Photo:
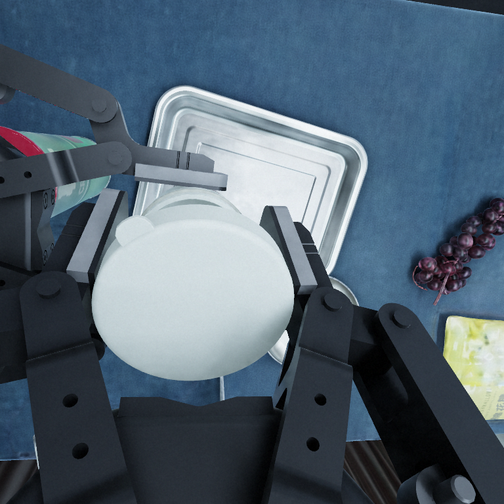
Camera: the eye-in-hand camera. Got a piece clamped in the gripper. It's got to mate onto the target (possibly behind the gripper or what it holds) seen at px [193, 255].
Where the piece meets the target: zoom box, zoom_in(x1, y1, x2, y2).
zoom_in(0, 140, 310, 450)
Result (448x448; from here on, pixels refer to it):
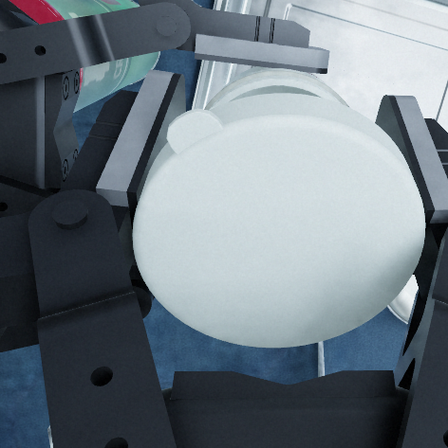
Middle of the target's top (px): (280, 166)
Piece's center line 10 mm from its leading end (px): (285, 247)
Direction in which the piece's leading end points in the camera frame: [-0.15, -0.50, 0.85]
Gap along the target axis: 36 mm
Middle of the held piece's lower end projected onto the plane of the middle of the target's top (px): (280, 168)
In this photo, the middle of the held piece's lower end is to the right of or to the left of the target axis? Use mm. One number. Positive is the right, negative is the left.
0
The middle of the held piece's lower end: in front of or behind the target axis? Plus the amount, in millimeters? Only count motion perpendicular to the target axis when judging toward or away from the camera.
Behind, 1 mm
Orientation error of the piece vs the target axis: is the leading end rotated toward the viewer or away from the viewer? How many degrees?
Toward, 16 deg
